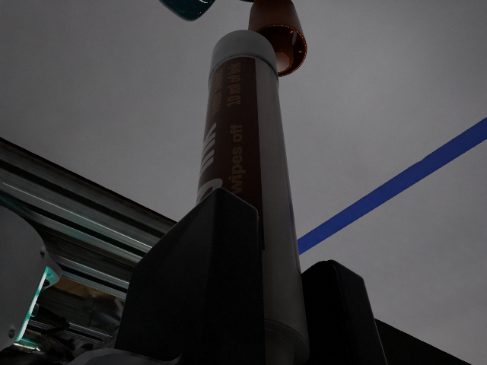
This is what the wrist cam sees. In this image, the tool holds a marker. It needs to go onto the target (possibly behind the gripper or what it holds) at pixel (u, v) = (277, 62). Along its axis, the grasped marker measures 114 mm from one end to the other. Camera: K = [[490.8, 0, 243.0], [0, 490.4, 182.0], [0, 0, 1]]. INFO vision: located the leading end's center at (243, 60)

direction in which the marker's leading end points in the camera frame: [0.00, -0.61, 0.79]

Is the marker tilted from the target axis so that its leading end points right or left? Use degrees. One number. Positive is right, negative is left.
-1
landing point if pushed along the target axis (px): (243, 54)
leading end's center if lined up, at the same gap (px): (278, 68)
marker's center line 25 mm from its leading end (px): (243, 104)
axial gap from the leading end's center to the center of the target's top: 3 mm

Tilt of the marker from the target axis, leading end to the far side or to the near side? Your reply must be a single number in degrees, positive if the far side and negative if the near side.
9

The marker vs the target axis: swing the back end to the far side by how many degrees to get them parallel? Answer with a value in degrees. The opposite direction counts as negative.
9

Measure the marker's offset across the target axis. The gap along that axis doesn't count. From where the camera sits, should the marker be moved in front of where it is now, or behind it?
behind

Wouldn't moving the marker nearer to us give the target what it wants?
No
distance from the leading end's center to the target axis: 10 mm
